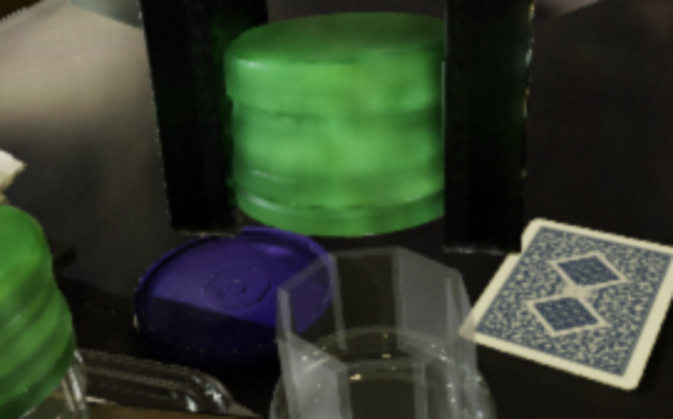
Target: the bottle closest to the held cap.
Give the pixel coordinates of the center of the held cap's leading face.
[347, 189]

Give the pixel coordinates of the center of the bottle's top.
[369, 303]

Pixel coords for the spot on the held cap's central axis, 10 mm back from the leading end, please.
[343, 102]

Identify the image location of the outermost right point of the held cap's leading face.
[464, 183]

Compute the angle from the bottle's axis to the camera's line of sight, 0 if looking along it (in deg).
51

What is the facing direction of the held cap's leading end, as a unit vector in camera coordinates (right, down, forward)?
[0.09, 0.94, 0.34]

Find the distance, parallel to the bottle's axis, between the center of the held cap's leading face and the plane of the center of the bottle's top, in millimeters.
5.6 mm

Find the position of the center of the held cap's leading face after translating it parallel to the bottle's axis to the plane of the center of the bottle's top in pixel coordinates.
[352, 230]

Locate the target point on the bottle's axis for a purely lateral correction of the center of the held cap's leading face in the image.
[365, 257]

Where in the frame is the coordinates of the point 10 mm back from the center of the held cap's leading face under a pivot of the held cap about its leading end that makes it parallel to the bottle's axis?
[340, 108]

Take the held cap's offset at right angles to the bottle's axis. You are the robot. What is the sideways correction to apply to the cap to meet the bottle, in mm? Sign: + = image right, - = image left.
+1.1 mm

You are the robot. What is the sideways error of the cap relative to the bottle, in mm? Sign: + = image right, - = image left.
-1.1 mm

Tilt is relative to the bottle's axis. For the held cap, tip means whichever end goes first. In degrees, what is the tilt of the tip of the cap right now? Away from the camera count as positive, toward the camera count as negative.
-9°

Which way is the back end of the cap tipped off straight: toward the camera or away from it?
The back end is tipped away from the camera.

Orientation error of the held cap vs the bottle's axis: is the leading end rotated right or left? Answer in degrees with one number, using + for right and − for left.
-3

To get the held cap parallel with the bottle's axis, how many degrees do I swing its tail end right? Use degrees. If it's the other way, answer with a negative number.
-3

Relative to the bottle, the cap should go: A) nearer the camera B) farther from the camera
A
